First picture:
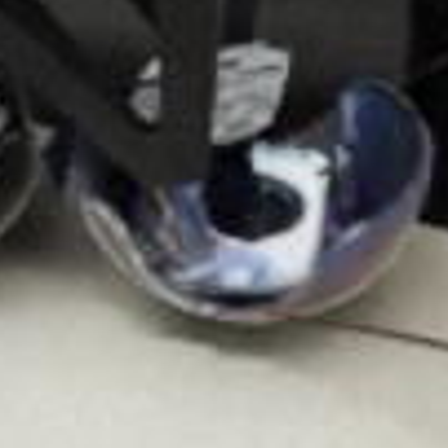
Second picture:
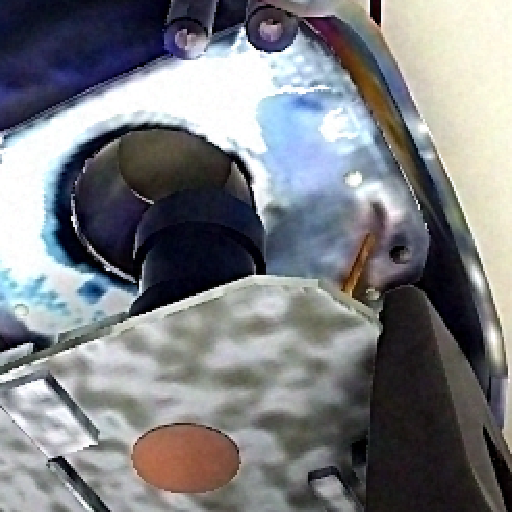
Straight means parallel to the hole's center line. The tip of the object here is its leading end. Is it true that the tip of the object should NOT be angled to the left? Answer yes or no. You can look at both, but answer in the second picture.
yes
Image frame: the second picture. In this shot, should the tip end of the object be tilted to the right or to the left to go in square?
It should be tilted to the right.
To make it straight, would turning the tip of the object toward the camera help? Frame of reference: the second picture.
No
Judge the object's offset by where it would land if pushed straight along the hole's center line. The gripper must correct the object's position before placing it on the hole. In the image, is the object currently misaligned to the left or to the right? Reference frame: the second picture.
To the right
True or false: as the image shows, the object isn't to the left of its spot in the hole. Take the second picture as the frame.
True
